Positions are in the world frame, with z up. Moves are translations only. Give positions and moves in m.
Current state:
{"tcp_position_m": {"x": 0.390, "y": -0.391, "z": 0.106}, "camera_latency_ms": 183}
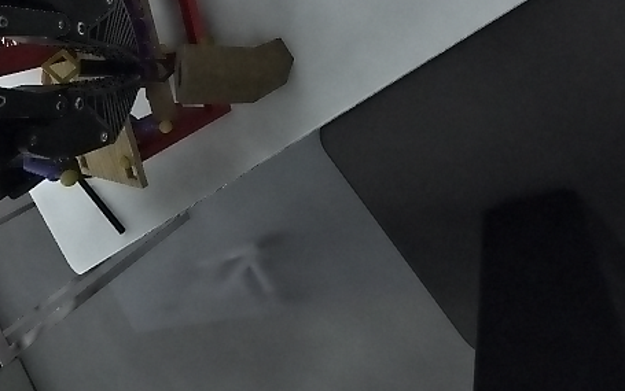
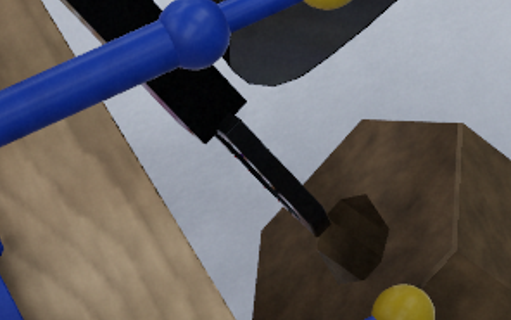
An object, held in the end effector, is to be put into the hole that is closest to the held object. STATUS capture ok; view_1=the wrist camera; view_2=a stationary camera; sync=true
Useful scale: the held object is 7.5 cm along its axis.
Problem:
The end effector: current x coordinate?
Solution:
0.390

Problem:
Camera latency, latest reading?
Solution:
183 ms
